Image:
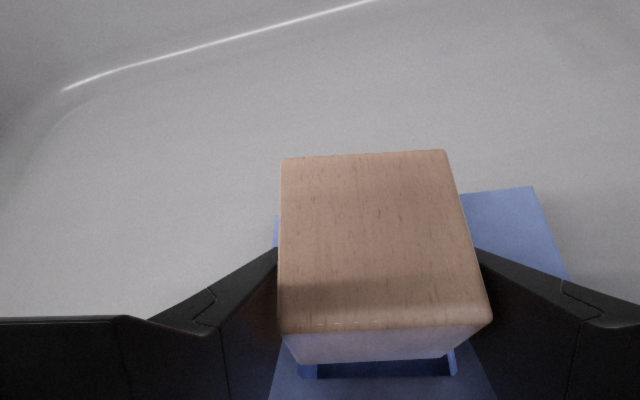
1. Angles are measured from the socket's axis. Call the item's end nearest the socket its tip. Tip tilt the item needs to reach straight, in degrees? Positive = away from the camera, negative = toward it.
-7°
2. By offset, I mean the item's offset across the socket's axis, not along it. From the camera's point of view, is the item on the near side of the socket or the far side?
The far side.
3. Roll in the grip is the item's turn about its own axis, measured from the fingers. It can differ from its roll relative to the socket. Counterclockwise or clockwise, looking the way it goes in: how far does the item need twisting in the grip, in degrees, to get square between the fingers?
clockwise, 2 degrees
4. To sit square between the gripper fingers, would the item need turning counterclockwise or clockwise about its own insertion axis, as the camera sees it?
Clockwise
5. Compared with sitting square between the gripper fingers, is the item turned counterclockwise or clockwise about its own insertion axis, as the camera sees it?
Counterclockwise
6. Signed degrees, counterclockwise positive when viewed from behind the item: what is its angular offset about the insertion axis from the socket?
+3
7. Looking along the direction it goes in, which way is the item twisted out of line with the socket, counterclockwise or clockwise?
It's twisted 3° counterclockwise out of line.
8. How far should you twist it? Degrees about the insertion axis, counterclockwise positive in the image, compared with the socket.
-3
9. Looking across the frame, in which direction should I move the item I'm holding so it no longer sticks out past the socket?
To the right.
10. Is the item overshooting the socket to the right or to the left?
left
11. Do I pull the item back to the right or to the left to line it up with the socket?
right
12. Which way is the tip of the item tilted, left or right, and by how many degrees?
Left, 9 degrees
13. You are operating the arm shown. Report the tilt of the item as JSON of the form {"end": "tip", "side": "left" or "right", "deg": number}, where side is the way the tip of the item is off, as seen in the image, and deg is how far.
{"end": "tip", "side": "left", "deg": 9}
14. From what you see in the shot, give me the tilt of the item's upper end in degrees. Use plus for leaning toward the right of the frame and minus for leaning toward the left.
9°
